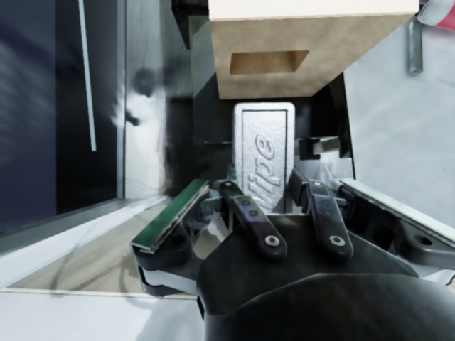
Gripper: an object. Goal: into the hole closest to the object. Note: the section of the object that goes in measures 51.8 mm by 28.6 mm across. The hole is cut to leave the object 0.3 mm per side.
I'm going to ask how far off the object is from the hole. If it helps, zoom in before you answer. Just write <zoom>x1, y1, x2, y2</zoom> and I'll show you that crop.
<zoom>110, 0, 360, 250</zoom>
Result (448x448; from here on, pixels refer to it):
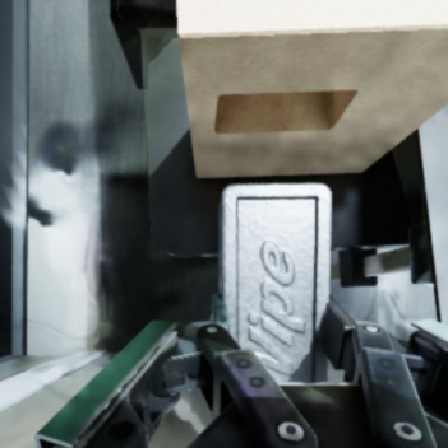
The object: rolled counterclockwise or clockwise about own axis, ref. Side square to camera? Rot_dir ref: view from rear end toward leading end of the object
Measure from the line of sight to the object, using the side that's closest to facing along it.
Clockwise
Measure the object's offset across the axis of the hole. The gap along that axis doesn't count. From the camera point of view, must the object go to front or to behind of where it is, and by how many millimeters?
To front, 28.3 mm
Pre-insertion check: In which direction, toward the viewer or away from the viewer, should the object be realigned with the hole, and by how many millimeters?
Toward the viewer, 28.3 mm
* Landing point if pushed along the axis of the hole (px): [269, 145]
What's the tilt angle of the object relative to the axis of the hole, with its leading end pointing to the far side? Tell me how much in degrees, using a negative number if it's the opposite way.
-1
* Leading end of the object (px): [271, 188]
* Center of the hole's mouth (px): [279, 114]
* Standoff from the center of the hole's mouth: 2.07 cm
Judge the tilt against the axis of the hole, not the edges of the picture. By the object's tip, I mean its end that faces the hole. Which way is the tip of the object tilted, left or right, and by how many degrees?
Right, 2 degrees
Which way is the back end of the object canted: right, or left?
It's canted left.
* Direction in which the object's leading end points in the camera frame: [-0.01, -1.00, -0.07]
